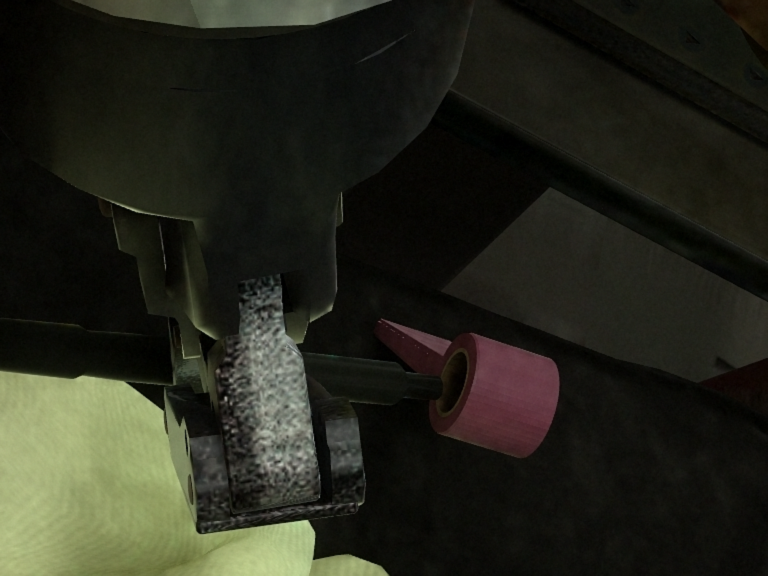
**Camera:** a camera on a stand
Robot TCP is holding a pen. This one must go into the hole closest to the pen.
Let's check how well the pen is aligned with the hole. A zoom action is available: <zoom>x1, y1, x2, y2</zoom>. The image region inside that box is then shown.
<zoom>300, 300, 490, 490</zoom>
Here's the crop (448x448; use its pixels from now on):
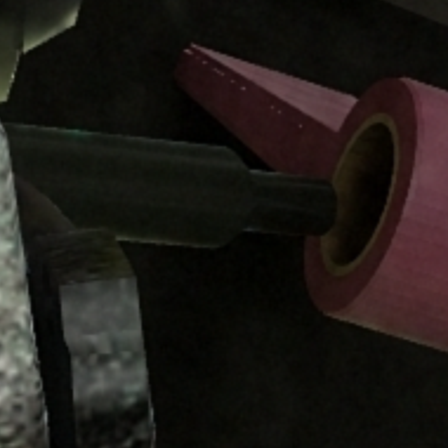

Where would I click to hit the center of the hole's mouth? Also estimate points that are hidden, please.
(359, 194)

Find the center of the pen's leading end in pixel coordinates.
(318, 207)

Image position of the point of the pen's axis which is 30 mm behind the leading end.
(78, 183)

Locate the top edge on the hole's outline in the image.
(381, 122)

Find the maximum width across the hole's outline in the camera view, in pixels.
151 px

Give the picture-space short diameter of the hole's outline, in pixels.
55 px

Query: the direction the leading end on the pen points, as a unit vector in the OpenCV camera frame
[0.78, 0.11, 0.61]

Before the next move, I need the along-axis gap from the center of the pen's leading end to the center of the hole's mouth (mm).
3 mm

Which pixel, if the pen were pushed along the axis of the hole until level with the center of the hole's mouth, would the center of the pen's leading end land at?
(340, 214)

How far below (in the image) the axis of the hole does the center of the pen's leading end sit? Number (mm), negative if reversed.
2

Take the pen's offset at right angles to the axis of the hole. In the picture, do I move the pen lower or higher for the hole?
Move it higher in the picture.

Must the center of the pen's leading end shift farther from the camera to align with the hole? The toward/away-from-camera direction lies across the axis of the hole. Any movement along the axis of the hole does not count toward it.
No

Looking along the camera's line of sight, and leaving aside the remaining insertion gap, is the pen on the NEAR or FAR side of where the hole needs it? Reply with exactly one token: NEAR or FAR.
FAR

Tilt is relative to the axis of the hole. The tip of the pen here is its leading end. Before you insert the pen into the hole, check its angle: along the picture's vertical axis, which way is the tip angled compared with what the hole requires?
Up

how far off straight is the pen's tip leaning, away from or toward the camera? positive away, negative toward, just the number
+19°

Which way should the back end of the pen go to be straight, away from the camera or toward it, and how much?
Away from the camera, 19 degrees.

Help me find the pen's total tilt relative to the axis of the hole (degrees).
21°
